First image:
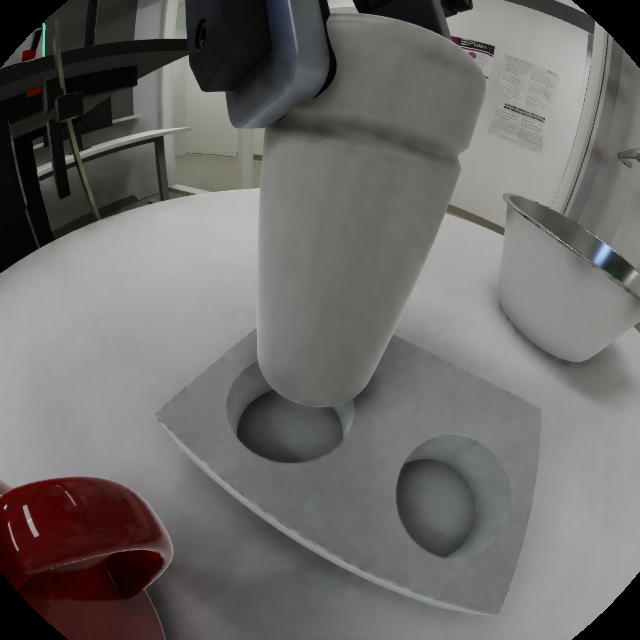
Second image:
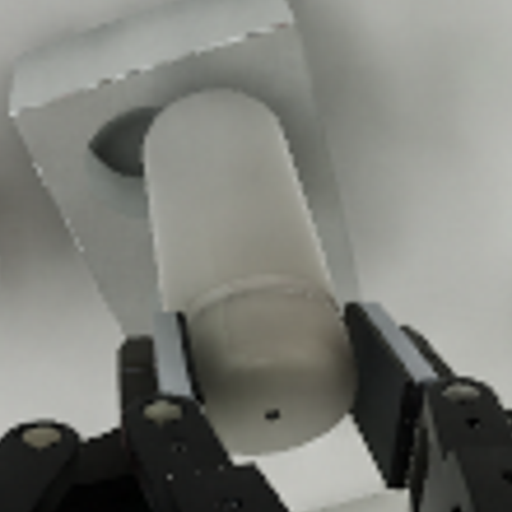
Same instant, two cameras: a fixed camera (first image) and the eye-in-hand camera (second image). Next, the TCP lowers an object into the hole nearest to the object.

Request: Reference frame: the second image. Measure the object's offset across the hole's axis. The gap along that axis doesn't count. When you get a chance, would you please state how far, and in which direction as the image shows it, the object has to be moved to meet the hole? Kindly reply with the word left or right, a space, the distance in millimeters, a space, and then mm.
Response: left 16.3 mm
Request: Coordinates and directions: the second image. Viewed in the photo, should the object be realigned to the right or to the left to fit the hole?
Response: Left
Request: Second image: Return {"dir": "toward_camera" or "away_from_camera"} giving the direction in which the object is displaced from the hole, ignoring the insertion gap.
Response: {"dir": "toward_camera"}
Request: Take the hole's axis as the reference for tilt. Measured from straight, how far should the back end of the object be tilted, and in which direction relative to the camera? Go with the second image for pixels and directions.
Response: 4°, toward the camera
